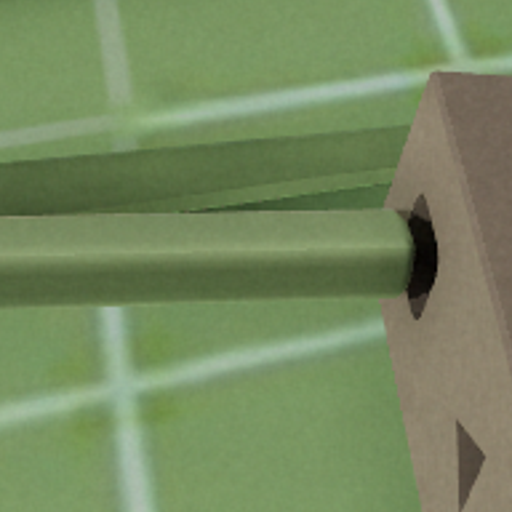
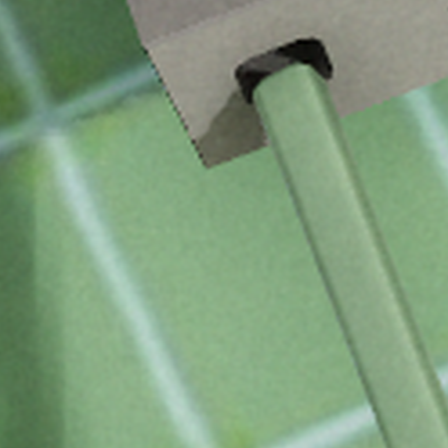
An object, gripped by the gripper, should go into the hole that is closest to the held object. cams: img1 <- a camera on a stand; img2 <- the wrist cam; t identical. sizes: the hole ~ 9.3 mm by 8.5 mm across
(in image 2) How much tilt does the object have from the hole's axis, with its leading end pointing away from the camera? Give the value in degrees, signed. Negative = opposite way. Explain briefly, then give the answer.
If it were straight, the object would be seen about 55° from end-on
It's seen about 58° from end-on
Its rear end leans 58 - 55 = 3° away from the camera, so its leading end points towards the camera
Final answer: -3
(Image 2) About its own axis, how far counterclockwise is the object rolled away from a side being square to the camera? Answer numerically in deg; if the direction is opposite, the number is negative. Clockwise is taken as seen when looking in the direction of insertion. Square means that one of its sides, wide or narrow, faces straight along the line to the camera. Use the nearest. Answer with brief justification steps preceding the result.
Across its leading end, its midline runs from (256, 96) to (315, 65)
Square to the camera, that would run from (254, 92) to (318, 69)
So it's rolled about 14° counterclockwise
Final answer: 14
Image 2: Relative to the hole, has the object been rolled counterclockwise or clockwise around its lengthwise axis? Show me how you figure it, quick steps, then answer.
Across its leading end, its midline runs from (256, 96) to (315, 65)
Matched to the hole, that would run from (254, 93) to (317, 68)
So it's rolled about 13° counterclockwise
Final answer: Counterclockwise
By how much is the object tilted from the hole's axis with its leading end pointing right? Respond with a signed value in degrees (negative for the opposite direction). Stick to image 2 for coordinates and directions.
0
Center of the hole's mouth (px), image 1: (418, 256)
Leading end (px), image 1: (405, 252)
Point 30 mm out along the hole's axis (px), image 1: (49, 248)
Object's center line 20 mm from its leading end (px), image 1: (163, 258)
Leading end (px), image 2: (286, 81)
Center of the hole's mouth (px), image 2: (284, 72)
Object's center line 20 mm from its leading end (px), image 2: (350, 249)
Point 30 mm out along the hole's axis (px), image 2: (377, 320)
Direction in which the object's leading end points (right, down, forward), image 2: [-0.34, -0.88, 0.35]
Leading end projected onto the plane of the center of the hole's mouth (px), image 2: (282, 71)
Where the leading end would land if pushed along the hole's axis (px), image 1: (419, 253)
